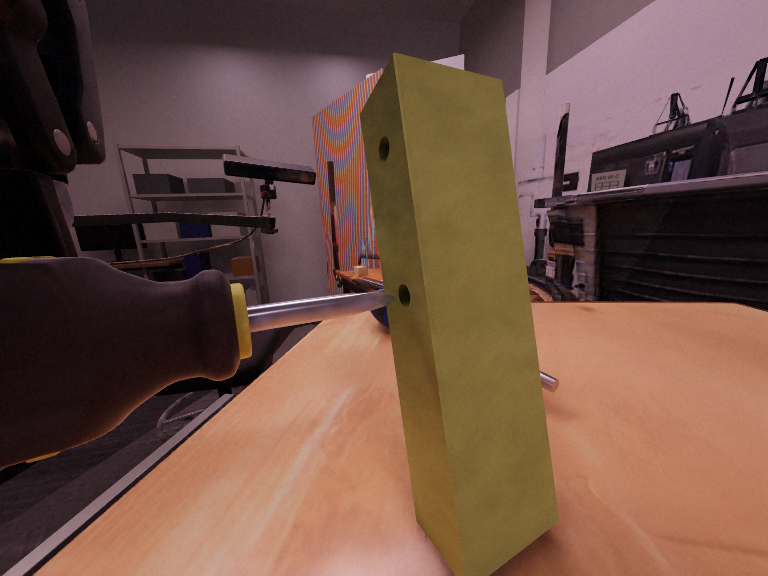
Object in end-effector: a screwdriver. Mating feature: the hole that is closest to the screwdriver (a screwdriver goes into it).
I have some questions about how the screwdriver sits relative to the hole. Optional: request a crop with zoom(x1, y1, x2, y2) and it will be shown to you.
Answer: zoom(310, 190, 470, 350)
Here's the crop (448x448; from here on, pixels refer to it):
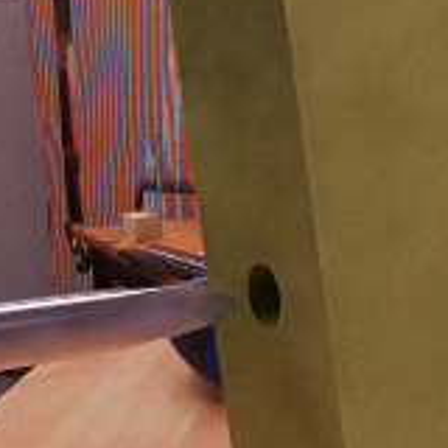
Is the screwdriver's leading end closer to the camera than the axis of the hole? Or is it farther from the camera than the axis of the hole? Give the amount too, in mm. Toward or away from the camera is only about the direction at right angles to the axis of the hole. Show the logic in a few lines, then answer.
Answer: Leading end at (235, 302), hole at (263, 295)
Gap along the axis ≈ 3.4 mm
Pushed straight in, it lands at (263, 298)
Its miss has a component of 0.9 px farther from the camera
Scale that way ≈ 4.53 px/mm
Offset = 0.9 / 4.53 = 0.2 mm
Answer: Farther, 0.2 mm
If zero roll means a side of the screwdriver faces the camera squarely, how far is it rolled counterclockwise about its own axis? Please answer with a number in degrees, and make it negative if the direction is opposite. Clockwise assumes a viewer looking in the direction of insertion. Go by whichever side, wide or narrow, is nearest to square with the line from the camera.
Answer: 6
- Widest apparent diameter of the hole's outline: 64 px
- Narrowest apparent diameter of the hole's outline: 31 px
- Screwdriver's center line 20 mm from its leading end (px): (49, 329)
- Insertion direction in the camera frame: [0.90, -0.13, 0.42]
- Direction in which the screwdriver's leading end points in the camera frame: [0.87, -0.11, 0.48]
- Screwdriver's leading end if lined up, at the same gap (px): (235, 300)
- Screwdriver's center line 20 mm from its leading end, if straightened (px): (46, 334)
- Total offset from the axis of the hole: 0.3 mm
